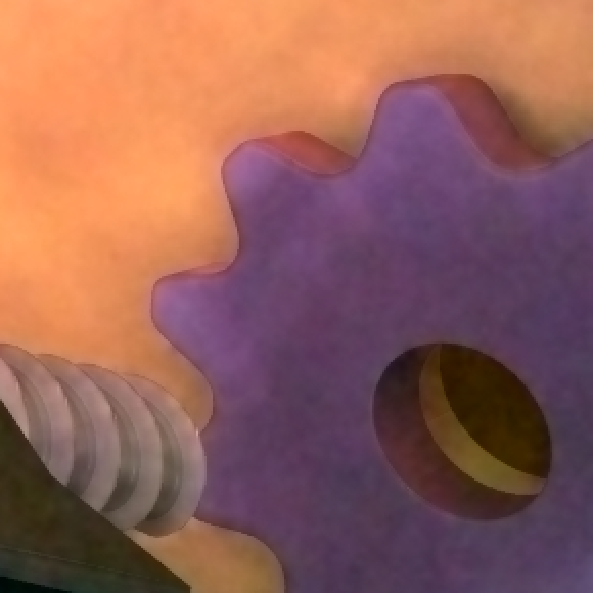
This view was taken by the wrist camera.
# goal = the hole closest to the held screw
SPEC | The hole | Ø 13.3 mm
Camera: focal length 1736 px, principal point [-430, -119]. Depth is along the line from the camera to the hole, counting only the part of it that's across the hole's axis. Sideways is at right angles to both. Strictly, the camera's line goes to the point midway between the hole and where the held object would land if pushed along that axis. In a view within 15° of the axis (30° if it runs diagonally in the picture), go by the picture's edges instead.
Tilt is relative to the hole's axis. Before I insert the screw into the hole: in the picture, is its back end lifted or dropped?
Lifted
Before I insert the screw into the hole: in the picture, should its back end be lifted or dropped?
Dropped
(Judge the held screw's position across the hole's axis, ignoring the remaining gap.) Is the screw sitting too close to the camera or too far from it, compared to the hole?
Too far
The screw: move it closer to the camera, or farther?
Closer
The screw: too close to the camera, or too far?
Too far
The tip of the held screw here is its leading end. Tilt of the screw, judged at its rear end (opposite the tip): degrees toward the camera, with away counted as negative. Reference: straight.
-4°
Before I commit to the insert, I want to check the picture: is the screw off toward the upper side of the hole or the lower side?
It's off toward the upper side in the picture.
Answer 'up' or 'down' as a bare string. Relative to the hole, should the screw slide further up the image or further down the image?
down
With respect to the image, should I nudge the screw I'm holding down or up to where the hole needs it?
down
